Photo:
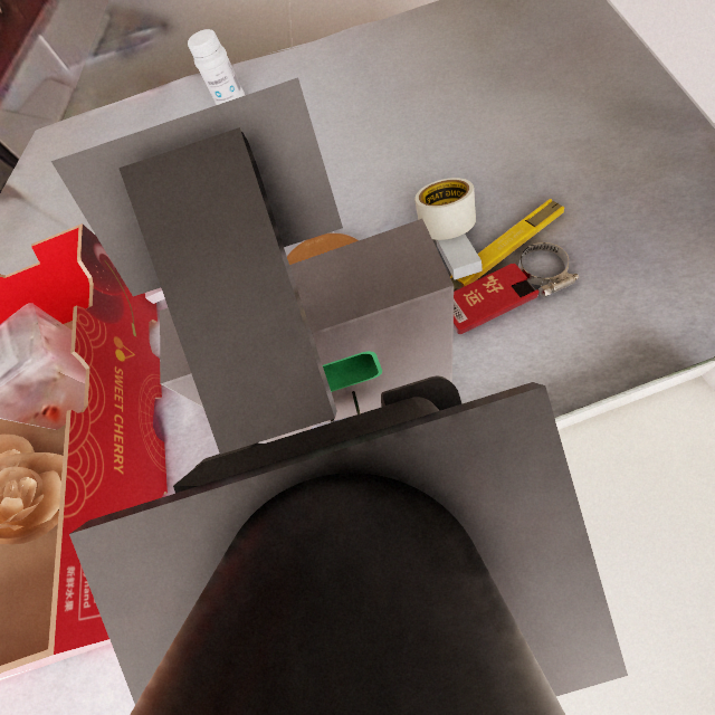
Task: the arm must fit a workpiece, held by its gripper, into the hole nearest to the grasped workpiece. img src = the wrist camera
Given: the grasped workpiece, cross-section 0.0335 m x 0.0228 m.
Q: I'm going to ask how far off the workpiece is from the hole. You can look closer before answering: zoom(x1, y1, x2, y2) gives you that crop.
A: zoom(260, 310, 420, 470)
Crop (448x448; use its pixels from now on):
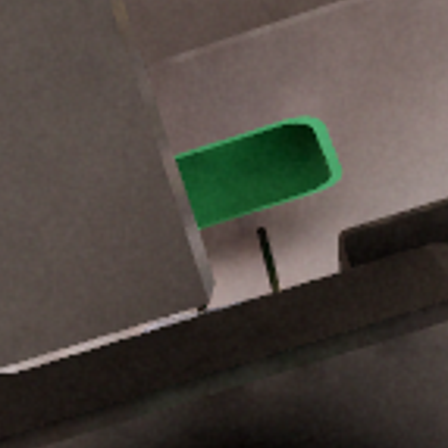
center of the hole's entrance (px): (213, 187)
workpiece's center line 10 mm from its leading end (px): (238, 294)
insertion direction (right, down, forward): [-0.24, -0.85, 0.47]
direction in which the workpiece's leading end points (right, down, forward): [-0.23, -0.85, 0.47]
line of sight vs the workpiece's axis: 67 degrees
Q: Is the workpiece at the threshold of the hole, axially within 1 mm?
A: yes
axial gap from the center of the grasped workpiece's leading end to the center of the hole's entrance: 0.7 mm
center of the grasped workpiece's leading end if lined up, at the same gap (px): (214, 191)
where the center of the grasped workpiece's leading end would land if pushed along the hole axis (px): (225, 238)
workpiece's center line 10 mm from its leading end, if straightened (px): (239, 294)
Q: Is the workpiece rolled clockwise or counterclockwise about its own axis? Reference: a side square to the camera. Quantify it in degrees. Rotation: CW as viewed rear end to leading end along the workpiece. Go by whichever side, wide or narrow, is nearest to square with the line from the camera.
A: counterclockwise, 1 degree
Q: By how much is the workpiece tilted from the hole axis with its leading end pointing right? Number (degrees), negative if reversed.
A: 1
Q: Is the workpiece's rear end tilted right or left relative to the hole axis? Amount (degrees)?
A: left, 1 degree
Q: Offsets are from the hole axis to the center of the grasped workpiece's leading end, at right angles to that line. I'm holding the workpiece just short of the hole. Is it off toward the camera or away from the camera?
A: It's off away from the camera.
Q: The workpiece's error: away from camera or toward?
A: Away from the camera.
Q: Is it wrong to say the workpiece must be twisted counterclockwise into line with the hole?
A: No
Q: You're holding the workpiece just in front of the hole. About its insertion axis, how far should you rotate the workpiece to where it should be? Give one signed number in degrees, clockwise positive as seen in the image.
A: -8°
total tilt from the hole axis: 1 degree
